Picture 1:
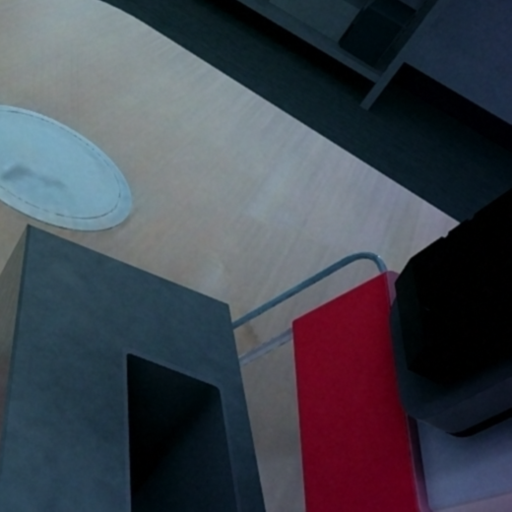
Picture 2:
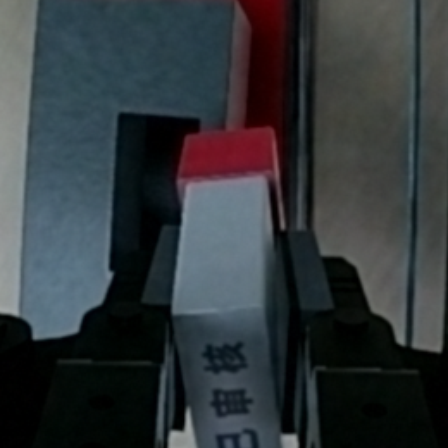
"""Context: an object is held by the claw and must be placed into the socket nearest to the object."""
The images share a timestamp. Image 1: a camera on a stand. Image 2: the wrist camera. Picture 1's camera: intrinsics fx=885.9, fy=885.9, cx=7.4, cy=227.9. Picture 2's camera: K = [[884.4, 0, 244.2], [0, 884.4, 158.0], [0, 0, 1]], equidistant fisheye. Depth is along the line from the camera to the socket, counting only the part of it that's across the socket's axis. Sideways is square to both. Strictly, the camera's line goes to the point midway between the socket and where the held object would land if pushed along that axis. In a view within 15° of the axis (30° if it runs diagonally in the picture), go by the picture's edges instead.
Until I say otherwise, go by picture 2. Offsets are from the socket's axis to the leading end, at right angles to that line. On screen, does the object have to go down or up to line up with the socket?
Up

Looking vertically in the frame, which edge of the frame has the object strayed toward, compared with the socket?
The bottom edge

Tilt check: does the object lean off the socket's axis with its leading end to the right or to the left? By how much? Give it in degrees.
3° left

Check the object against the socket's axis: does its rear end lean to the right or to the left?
right

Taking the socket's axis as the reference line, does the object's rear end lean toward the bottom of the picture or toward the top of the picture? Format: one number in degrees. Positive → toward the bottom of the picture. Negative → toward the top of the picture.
22

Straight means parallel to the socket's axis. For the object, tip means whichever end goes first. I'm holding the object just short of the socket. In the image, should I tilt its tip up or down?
Down

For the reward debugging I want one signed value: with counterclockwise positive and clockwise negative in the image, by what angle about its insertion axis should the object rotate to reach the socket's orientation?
-9°

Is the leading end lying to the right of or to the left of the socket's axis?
right

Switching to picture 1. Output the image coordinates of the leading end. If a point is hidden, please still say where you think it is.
(343, 434)

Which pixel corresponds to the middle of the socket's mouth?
(180, 448)

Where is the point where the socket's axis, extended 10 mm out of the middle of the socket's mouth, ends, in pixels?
(210, 411)

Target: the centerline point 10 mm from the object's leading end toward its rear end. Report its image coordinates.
(389, 418)

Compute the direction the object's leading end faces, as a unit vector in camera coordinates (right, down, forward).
[-0.40, 0.43, 0.81]

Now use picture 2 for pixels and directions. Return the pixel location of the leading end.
(239, 209)

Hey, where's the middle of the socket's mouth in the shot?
(153, 195)

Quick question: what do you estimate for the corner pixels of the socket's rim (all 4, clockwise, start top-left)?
(117, 111), (200, 117), (189, 280), (108, 272)

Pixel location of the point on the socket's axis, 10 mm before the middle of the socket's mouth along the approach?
(145, 198)

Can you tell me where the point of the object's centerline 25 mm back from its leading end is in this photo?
(236, 269)

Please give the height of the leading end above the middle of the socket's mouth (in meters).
0.0158

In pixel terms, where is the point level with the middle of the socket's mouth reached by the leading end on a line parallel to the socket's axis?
(244, 203)

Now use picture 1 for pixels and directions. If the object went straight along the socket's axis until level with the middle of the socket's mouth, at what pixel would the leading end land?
(289, 489)

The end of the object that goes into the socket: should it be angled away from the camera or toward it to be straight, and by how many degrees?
Toward the camera, 16°

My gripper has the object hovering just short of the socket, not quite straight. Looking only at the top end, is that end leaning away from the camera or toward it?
Toward the camera.
